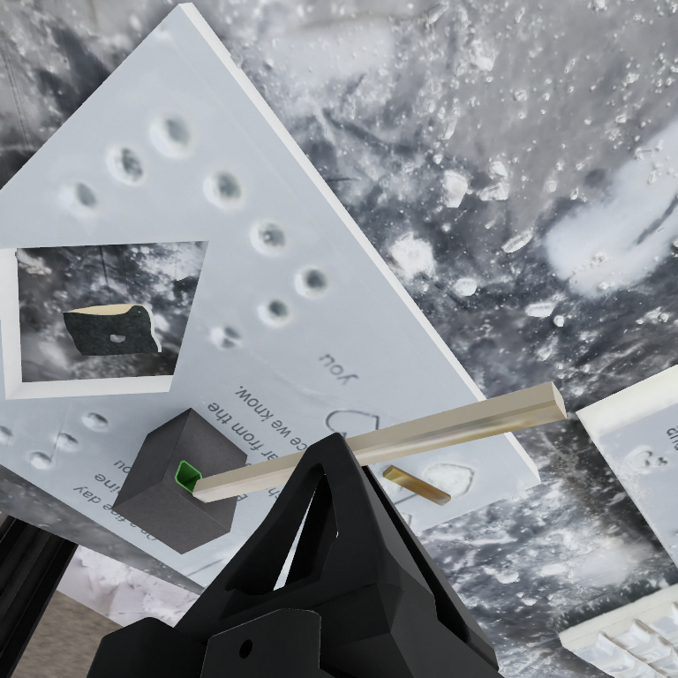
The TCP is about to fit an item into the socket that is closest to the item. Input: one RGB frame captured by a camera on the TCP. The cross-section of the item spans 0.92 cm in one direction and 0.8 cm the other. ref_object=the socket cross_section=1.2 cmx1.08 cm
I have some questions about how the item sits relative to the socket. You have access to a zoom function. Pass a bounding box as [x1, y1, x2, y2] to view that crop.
[140, 430, 270, 560]
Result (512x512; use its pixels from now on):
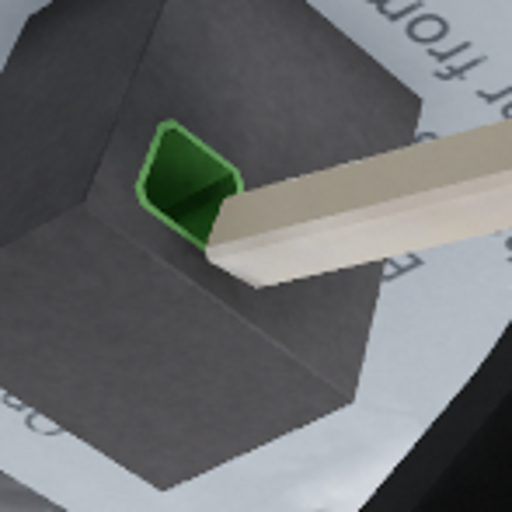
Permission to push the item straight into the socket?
Not yet. Tilt the item's tail end 8° toward the top of the picture and 12° away from the viewer, pivoting on its leading end. Roll it 6° clockwise, as seen from its tail end. Shift the item 8.4 mm toward the top of the picture. Then push it straight in.
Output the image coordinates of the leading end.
x=244, y=241
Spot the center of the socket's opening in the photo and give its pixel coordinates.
x=191, y=186
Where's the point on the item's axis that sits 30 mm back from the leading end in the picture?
x=421, y=196
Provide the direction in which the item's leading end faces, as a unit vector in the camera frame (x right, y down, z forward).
[-0.78, 0.33, 0.53]
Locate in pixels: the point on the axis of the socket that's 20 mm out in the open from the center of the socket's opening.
x=315, y=119
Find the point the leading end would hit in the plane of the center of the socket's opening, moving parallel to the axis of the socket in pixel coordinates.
x=218, y=254
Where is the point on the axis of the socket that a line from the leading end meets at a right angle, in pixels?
x=217, y=172
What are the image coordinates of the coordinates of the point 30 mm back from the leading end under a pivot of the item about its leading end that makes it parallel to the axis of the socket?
x=439, y=139
